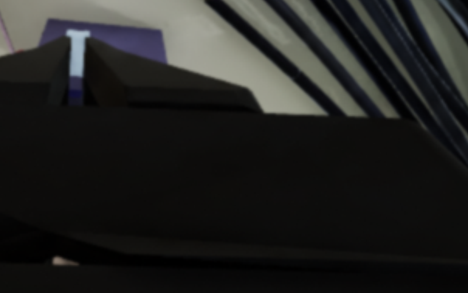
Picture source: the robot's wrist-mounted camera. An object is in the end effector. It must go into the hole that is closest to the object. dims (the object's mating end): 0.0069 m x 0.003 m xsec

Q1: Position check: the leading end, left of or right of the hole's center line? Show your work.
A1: Leading end at [76, 75], hole at [68, 92]
Gap along the axis ≈ 7.1 mm
Pushed straight in, it lands at [74, 96]
Its miss has a component of 6.1 px right
Scale that way ≈ 3.32 px/mm
Offset = 6.1 / 3.32 = 1.8 mm
=> Right
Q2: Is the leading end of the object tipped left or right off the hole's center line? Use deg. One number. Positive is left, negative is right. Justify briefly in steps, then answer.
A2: Leading end at [76, 75]
10 mm back along its center line: [78, 44]
If it were straight, that would be at [78, 44]
The difference has a component of 0.0 px right
At about 3.47 px/mm, that's 0.0 / 3.47 = 0.0 mm
Its rear end leans asin(0.0 / 10) = 0° that way
=> 0
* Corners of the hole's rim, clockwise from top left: [56, 87], [82, 90], [81, 97], [54, 95]
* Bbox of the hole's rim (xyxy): [54, 87, 82, 97]
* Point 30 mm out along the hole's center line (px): [75, 0]
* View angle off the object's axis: 60°
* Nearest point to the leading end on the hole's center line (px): [70, 72]
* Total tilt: 0°
